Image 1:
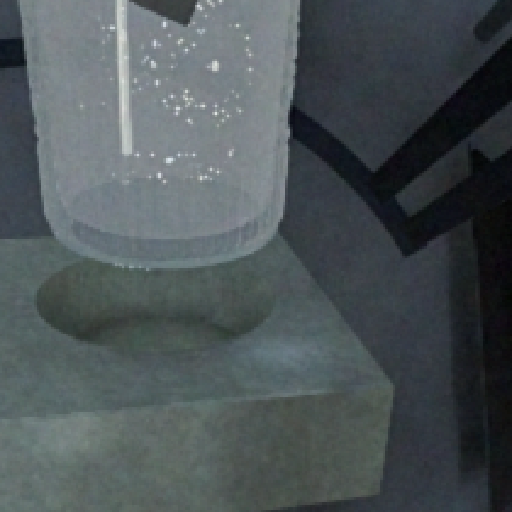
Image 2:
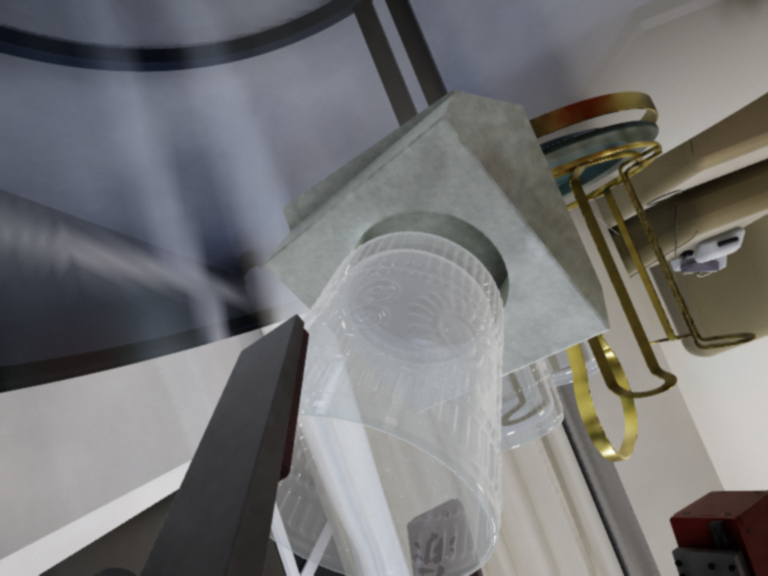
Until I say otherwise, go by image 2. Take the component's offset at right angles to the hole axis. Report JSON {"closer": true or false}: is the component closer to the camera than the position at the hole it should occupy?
{"closer": true}
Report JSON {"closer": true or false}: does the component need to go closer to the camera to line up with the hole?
{"closer": false}
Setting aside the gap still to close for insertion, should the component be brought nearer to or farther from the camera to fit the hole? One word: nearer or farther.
farther
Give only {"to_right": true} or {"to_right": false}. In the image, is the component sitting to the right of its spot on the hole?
{"to_right": false}
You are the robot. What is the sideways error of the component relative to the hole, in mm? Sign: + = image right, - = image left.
-1.3 mm
